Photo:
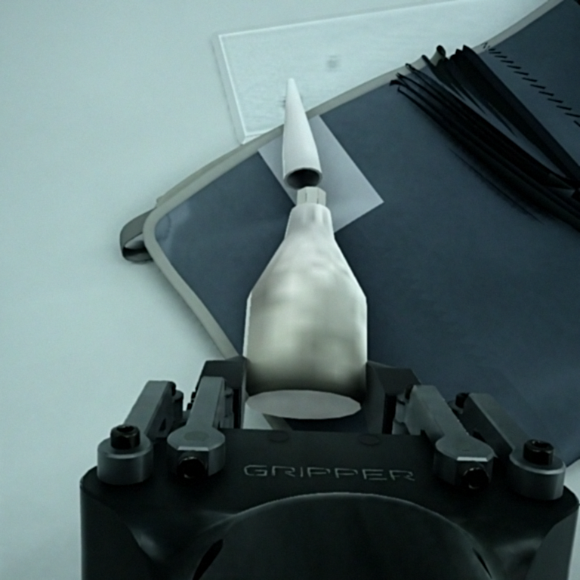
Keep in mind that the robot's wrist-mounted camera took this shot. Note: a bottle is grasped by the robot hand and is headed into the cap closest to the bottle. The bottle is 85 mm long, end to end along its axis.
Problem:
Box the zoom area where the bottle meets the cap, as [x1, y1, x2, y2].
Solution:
[230, 150, 370, 290]
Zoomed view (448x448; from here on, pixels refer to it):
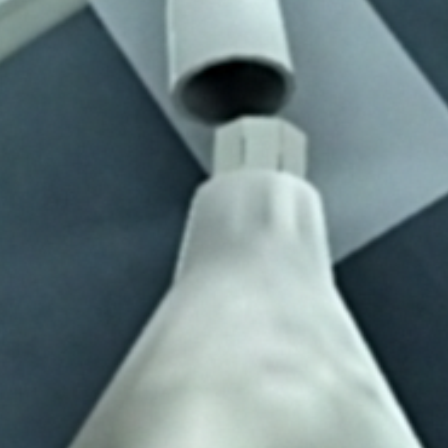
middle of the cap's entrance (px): (233, 92)
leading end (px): (259, 142)
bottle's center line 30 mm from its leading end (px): (251, 358)
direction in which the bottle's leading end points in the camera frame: [0.05, -0.91, 0.41]
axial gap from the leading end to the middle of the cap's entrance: 7.4 mm
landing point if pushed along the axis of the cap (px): (253, 92)
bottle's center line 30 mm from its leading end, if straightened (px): (288, 357)
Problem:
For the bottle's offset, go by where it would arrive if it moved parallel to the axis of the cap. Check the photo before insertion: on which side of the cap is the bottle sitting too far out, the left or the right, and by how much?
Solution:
The right, 2.5 mm
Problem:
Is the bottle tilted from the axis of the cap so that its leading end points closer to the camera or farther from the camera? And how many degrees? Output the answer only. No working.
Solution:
farther, 1°
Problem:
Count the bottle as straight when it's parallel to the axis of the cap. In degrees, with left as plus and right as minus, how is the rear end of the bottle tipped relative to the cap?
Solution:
+8°
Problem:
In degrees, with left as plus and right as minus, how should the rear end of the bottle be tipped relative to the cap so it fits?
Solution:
-8°
